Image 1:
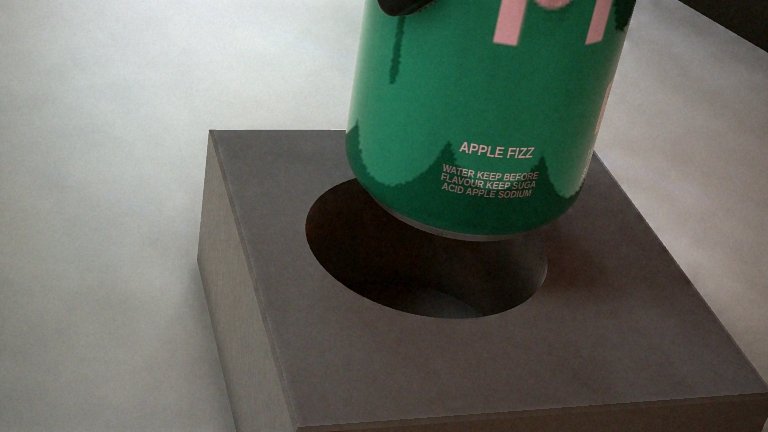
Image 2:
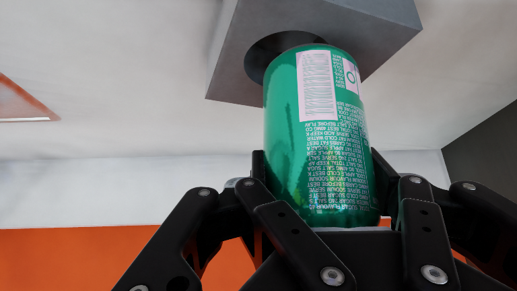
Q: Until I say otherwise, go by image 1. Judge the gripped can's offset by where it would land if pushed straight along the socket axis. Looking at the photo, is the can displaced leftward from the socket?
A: No
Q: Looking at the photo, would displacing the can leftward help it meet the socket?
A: Yes
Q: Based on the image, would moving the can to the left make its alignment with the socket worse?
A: No
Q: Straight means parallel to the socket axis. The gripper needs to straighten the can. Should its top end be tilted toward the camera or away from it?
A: away
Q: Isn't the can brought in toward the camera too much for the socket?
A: No
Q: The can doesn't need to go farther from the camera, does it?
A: No, it doesn't.
